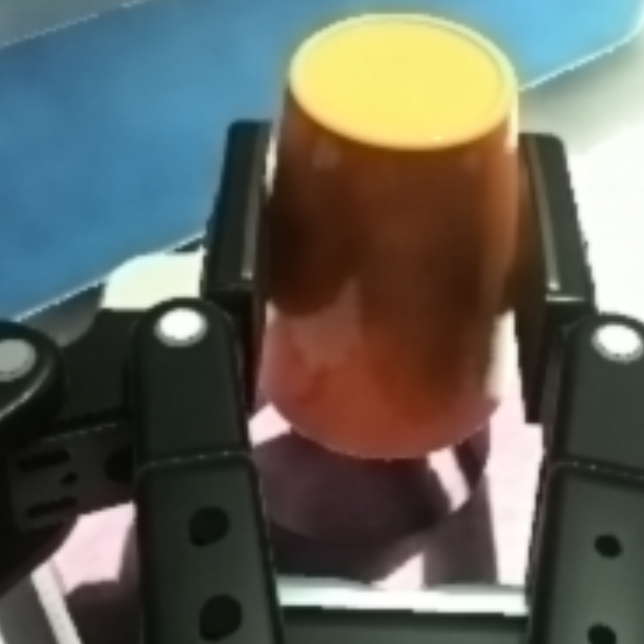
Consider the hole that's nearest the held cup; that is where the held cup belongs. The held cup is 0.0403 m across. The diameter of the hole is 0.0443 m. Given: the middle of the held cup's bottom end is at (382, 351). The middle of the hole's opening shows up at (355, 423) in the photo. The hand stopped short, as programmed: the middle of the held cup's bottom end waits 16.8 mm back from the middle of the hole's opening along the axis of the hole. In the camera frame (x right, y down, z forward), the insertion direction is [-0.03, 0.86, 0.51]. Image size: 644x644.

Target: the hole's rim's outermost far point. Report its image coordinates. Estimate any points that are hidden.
(361, 323)
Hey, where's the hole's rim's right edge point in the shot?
(491, 430)
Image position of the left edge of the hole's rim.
(220, 415)
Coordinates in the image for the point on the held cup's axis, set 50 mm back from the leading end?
(401, 92)
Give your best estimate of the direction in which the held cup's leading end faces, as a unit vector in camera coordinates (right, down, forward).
[-0.04, 0.85, 0.53]
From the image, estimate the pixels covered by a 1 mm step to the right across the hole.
6.1
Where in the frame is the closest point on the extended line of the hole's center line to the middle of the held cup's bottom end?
(358, 349)
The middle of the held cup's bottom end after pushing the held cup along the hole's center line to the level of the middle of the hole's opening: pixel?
(378, 424)
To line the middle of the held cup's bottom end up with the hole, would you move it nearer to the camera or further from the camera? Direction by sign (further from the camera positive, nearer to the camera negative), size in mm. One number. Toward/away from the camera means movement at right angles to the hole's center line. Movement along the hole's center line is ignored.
0
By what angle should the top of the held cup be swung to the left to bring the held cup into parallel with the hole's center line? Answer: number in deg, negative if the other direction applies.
1
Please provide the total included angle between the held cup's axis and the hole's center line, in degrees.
2°
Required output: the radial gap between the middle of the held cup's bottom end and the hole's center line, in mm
4 mm
